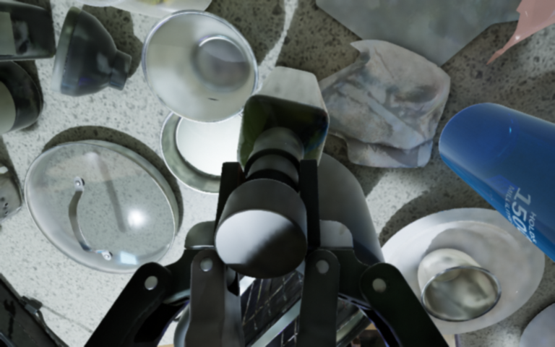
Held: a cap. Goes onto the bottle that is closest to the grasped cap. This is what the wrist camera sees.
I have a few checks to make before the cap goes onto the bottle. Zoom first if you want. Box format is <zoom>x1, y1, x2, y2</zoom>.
<zoom>200, 110, 350, 260</zoom>
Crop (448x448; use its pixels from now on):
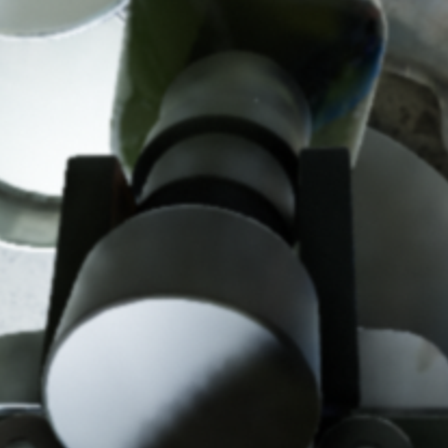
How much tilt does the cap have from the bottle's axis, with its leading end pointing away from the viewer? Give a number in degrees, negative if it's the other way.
-4.4
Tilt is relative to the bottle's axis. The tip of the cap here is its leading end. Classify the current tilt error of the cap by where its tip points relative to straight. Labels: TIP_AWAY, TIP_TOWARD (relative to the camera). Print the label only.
TIP_TOWARD
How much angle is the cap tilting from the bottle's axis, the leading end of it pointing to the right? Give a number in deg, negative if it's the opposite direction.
-1.4
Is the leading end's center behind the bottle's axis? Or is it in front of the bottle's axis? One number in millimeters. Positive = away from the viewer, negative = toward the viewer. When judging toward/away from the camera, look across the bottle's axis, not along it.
-3.5
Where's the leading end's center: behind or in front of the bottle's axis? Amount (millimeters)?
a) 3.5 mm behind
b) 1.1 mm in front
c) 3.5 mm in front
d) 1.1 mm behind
c
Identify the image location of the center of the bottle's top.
[208, 252]
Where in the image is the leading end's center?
[197, 303]
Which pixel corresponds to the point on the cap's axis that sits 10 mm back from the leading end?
[188, 354]
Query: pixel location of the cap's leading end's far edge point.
[178, 391]
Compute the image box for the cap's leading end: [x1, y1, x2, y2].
[79, 201, 315, 393]
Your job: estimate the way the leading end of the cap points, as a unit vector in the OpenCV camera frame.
[0.07, -0.49, 0.87]
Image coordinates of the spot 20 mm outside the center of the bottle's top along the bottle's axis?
[192, 327]
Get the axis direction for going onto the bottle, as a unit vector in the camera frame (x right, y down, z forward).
[0.08, -0.41, 0.91]
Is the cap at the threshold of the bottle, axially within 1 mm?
no
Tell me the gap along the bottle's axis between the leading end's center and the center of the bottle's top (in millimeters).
19.7
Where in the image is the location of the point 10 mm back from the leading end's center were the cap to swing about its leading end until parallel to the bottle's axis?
[187, 348]
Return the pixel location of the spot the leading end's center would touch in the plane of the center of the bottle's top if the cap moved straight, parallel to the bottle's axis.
[212, 232]
